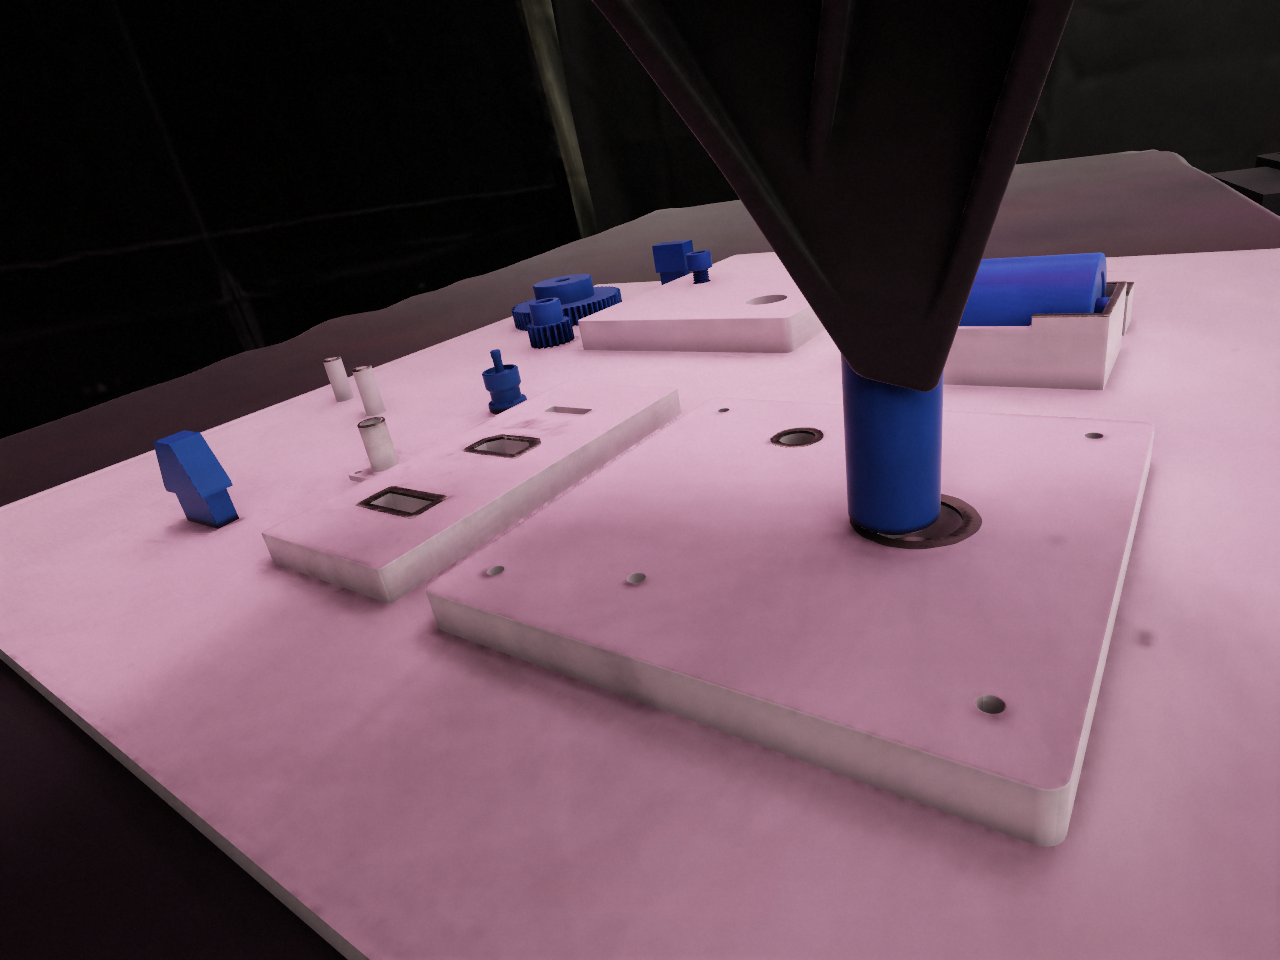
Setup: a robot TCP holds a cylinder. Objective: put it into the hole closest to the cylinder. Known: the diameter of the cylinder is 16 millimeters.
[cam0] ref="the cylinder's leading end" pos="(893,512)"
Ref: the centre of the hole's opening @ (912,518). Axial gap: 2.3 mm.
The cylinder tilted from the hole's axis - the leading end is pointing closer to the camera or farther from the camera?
farther
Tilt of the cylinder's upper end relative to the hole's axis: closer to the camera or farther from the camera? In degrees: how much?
closer, 4.1 deg
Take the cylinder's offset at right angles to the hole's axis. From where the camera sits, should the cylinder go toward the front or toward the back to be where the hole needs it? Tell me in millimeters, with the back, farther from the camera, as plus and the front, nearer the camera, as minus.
+2.1 mm
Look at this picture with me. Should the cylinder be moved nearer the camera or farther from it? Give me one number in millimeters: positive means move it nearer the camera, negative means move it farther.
-2.1 mm
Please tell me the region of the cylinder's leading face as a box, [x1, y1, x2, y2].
[848, 490, 940, 536]
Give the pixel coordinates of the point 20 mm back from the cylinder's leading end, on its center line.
(892,412)
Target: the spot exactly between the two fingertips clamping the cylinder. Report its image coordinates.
(897,361)
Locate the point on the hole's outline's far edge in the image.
(911,497)
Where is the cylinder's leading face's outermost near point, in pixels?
(893,536)
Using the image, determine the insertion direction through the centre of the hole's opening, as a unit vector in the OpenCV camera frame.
[0.16, 0.90, 0.40]
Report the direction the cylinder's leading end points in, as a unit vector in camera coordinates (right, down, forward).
[0.17, 0.87, 0.46]
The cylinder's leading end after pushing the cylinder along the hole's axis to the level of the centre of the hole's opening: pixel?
(893,523)
